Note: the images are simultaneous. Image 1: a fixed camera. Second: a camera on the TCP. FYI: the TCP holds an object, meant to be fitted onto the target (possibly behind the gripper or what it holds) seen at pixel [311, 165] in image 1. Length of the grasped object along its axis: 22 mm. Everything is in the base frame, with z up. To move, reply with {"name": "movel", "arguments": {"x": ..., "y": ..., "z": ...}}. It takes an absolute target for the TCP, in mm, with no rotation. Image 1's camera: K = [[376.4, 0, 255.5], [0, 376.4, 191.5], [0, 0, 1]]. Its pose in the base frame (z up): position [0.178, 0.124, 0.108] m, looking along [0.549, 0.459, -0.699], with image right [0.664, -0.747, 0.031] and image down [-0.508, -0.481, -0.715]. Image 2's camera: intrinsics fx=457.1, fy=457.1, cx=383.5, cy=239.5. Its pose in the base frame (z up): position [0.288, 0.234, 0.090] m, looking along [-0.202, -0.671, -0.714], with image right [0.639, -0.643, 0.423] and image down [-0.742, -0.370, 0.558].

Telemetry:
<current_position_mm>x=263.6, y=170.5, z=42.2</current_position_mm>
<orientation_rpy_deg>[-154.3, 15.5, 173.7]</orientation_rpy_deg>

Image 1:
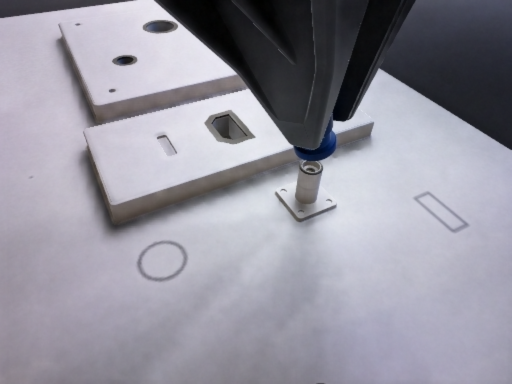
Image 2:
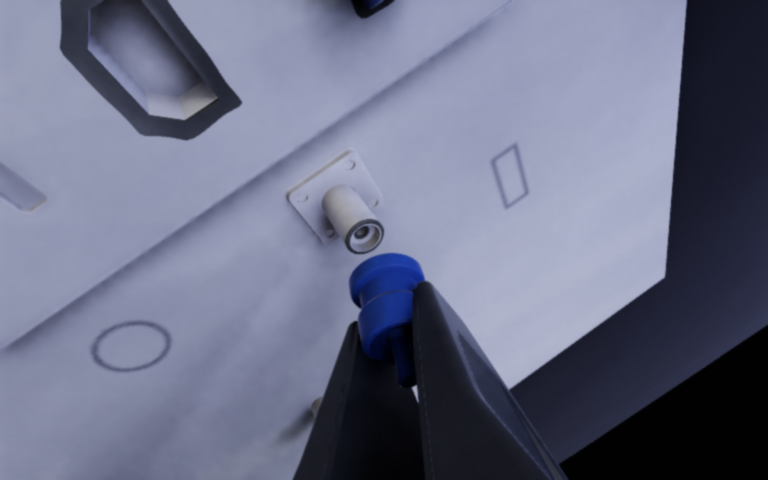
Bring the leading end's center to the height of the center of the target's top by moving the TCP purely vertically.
{"name": "movel", "arguments": {"x": 263.6, "y": 170.5, "z": 32.1}}

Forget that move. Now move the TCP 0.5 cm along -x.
{"name": "movel", "arguments": {"x": 258.6, "y": 170.5, "z": 42.2}}
